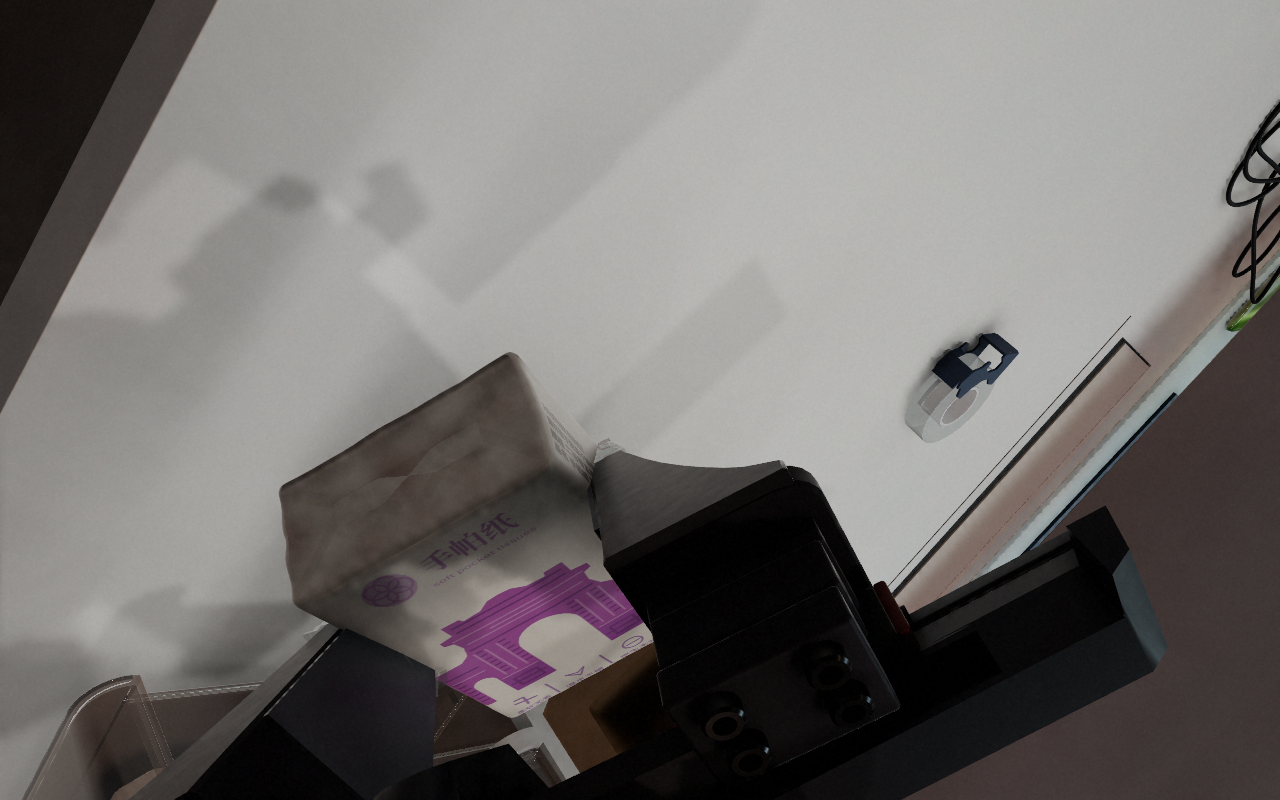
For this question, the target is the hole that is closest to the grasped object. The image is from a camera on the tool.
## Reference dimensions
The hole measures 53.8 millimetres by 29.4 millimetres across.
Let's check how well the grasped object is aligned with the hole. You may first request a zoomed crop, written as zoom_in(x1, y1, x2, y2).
zoom_in(210, 150, 860, 800)
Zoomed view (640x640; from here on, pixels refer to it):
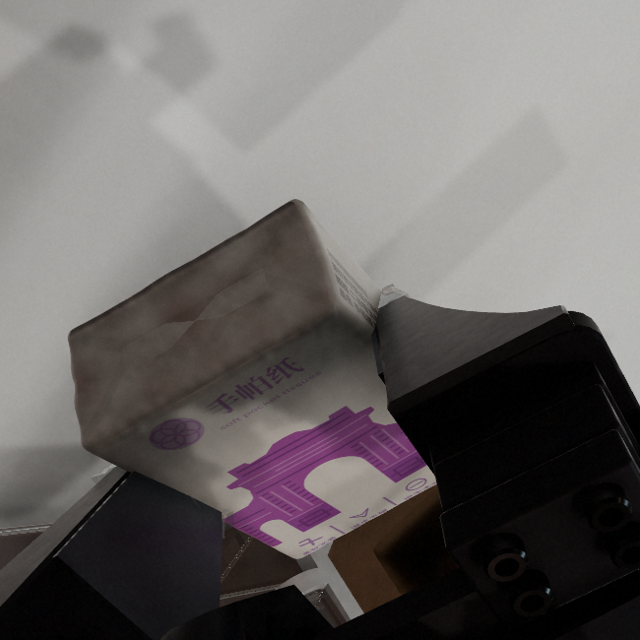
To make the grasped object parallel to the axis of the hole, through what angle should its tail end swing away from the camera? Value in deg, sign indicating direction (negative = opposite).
-3
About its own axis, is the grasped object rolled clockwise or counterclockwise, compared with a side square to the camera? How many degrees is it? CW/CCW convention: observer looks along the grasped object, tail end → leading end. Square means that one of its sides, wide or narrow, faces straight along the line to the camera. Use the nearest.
clockwise, 29°
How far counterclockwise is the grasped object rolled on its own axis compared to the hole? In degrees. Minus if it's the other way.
-14
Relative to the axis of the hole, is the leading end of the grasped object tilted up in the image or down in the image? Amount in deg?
down, 6°
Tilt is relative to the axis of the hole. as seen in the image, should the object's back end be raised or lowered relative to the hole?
it should be lowered.
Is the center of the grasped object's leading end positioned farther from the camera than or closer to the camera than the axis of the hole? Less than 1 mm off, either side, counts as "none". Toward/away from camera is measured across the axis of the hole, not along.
closer
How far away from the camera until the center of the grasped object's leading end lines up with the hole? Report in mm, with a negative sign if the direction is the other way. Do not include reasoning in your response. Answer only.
5.5
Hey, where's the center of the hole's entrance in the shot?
[460, 527]
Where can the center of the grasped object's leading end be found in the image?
[374, 463]
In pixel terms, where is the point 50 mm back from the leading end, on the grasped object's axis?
[266, 379]
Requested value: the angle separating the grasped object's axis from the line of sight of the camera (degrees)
32°
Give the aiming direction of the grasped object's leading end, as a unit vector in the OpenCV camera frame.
[0.39, 0.50, 0.77]
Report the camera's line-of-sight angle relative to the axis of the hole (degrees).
23°
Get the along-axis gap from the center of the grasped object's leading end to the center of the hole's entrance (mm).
77.0 mm
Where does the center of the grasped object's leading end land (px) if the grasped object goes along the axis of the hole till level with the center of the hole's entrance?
[482, 518]
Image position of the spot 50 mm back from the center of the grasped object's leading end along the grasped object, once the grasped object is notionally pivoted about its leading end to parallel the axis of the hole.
[265, 406]
